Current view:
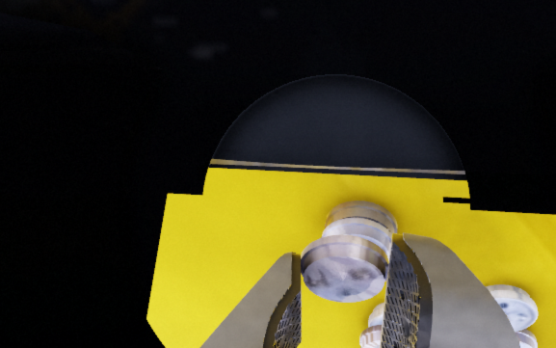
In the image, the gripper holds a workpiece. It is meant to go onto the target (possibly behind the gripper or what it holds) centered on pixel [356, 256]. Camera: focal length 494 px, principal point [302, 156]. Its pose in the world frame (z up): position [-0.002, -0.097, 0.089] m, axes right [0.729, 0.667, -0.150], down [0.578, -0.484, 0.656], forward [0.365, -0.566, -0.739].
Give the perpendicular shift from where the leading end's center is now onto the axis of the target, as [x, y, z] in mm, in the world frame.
[16.1, -12.0, 0.0]
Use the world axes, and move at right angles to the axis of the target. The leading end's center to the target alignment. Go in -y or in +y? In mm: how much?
-y, 12.0 mm
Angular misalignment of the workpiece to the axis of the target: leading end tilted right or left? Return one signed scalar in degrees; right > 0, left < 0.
-3
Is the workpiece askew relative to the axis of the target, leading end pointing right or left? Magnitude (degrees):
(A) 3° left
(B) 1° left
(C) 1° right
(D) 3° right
A
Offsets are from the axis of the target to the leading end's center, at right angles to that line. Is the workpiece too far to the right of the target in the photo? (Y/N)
N
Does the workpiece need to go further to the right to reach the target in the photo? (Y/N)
Y
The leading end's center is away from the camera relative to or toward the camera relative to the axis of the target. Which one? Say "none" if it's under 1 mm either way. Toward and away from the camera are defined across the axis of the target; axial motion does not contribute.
Toward
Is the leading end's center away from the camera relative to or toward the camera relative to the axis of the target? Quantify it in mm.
Toward, 19.7 mm
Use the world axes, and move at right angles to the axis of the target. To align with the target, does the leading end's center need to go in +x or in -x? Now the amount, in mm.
+x, 16.1 mm
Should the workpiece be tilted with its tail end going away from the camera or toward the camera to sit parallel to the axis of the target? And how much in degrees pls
Toward, 1°
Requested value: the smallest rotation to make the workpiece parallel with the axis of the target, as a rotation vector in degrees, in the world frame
[1, -3, 0]
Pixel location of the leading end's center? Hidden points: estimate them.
[344, 261]
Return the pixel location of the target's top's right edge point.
[390, 260]
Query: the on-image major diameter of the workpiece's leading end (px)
88 px
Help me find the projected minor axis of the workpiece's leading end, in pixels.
53 px
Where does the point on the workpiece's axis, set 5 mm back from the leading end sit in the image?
[343, 276]
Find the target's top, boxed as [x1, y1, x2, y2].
[323, 234, 390, 276]
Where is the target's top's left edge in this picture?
[322, 252]
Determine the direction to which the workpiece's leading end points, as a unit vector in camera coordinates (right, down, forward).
[0.10, -0.67, 0.73]
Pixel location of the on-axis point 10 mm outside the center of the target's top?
[354, 280]
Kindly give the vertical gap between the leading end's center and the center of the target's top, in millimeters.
17.6 mm
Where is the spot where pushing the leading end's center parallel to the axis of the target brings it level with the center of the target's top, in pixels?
[349, 216]
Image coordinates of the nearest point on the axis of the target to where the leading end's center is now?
[352, 300]
